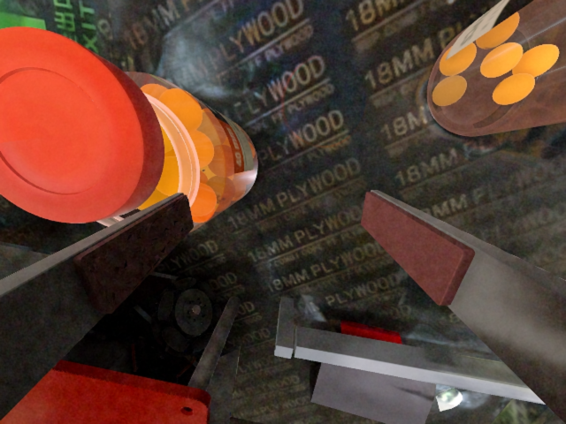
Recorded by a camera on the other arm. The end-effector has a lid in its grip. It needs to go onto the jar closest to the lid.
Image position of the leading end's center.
(83, 141)
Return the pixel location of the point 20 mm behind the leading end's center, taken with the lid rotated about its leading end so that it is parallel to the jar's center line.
(50, 137)
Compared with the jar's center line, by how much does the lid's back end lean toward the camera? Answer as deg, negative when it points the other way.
4
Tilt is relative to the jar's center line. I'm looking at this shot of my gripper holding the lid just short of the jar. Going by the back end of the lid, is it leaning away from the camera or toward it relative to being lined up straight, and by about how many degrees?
Toward the camera, 4°
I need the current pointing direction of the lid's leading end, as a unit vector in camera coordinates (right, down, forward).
[-0.01, -0.22, 0.98]
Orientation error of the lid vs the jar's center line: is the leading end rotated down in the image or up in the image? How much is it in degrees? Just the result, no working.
Down, 3°
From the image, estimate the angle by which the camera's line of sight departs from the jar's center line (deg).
47°
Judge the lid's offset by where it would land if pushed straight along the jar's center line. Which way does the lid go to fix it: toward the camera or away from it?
Toward the camera, 13 mm.
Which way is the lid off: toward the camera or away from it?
Away from the camera, 13 mm.
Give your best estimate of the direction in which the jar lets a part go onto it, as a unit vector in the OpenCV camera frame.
[0.07, -0.27, 0.96]
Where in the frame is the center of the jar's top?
(113, 165)
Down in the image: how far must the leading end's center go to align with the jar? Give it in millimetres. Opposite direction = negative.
19
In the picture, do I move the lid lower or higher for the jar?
Move it lower in the picture.
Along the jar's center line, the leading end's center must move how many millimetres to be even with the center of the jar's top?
7 mm
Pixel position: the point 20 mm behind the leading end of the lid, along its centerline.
(51, 136)
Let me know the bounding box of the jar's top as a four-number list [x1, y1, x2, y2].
[43, 83, 183, 232]
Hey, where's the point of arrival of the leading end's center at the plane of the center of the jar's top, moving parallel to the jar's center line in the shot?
(93, 141)
